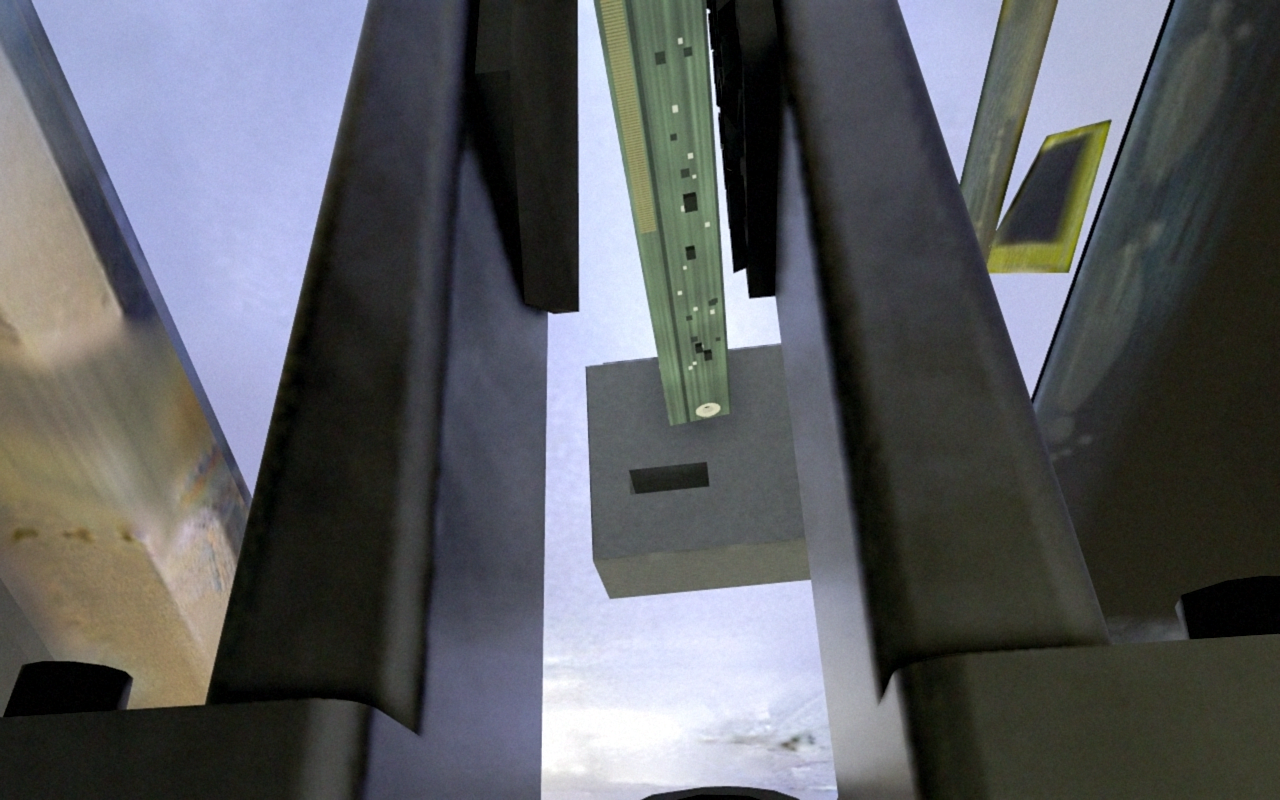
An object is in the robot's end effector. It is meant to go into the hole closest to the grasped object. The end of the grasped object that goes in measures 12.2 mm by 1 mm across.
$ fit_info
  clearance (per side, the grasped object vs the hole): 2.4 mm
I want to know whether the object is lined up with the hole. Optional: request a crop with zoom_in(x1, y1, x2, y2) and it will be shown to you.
zoom_in(590, 290, 890, 590)
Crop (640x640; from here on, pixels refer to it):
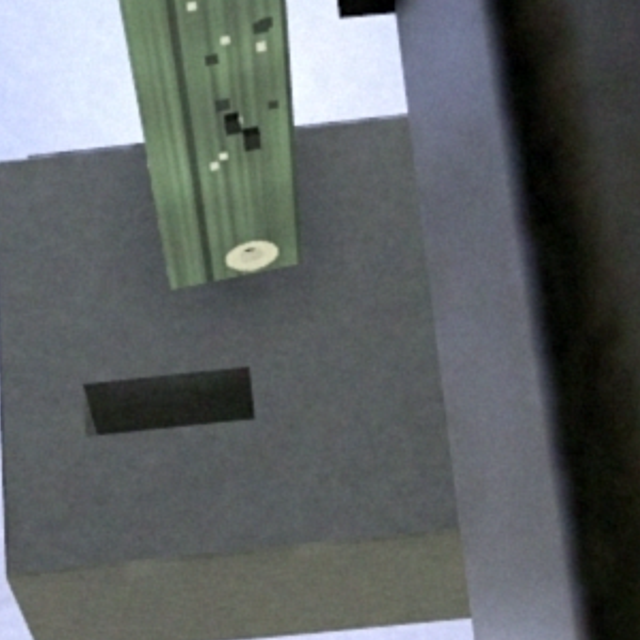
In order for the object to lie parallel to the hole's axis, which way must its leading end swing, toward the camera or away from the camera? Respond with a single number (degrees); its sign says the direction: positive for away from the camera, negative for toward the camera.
0
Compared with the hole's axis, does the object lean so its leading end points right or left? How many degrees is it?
0°
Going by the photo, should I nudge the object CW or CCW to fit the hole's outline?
Nudge it 6° CW.
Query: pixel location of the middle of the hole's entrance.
(167, 401)
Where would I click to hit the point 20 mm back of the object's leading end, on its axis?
(221, 156)
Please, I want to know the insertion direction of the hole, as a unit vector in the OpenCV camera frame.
[0.12, 0.49, 0.86]
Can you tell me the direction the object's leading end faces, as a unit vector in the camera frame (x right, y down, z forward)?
[0.11, 0.49, 0.86]
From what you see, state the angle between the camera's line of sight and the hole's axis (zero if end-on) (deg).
26
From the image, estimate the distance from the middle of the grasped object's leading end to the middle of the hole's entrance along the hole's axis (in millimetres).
23.6
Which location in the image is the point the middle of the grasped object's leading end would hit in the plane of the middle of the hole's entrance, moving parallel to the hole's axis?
(250, 384)
